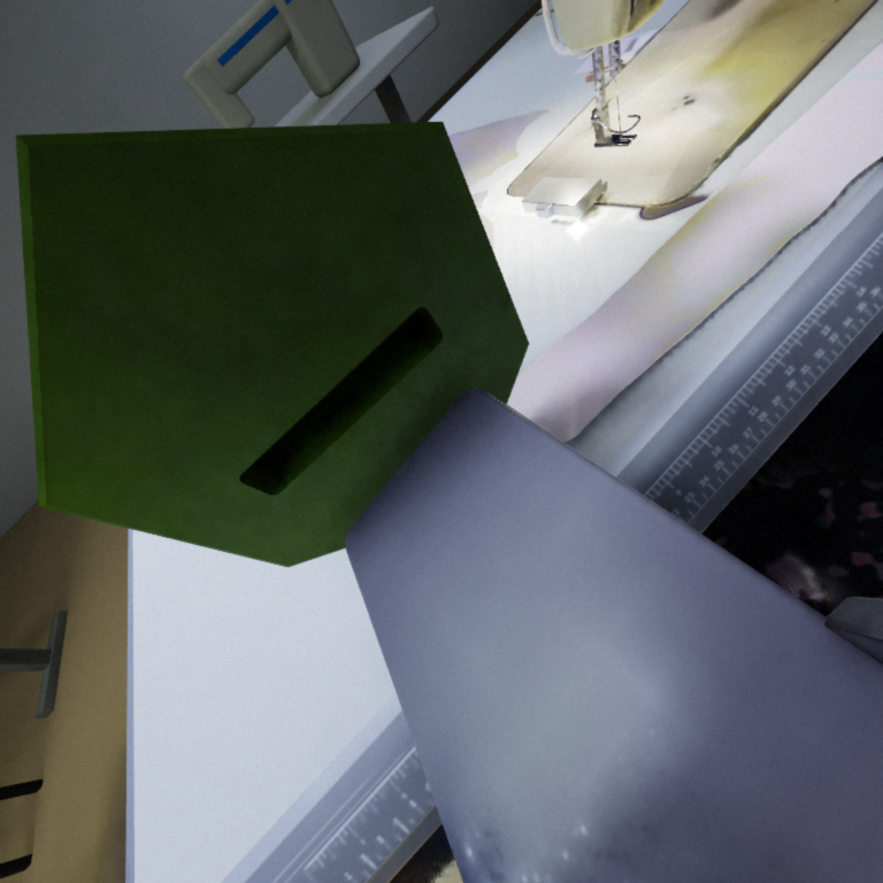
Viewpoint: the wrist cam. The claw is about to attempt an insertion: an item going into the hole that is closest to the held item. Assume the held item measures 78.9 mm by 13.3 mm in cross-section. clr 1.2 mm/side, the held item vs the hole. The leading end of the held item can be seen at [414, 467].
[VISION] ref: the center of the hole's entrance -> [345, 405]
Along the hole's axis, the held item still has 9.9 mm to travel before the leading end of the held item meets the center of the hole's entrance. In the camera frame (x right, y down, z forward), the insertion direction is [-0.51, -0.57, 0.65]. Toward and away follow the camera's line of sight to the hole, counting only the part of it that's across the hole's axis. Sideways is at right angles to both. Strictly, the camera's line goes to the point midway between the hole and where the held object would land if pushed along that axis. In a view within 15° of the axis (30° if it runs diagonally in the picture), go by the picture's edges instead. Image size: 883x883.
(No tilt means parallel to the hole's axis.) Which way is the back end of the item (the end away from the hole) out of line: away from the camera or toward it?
Toward it

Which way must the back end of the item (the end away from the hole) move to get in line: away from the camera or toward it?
Away from the camera

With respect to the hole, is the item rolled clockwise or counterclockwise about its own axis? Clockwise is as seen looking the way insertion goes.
counterclockwise

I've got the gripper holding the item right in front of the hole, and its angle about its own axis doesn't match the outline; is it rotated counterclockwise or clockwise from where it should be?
It's rotated 7.8° counterclockwise from where it should be.

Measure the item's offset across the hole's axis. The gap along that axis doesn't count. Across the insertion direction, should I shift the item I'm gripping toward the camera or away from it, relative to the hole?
I should shift it toward the camera.

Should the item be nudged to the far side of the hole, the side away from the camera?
No
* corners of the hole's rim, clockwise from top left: [235, 480], [423, 303], [445, 338], [275, 497]
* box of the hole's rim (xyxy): [235, 303, 445, 497]
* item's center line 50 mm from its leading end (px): [484, 561]
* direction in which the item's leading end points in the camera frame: [-0.45, -0.48, 0.75]
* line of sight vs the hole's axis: 35.8°
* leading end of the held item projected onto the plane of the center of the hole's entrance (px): [403, 452]
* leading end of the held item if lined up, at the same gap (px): [355, 421]
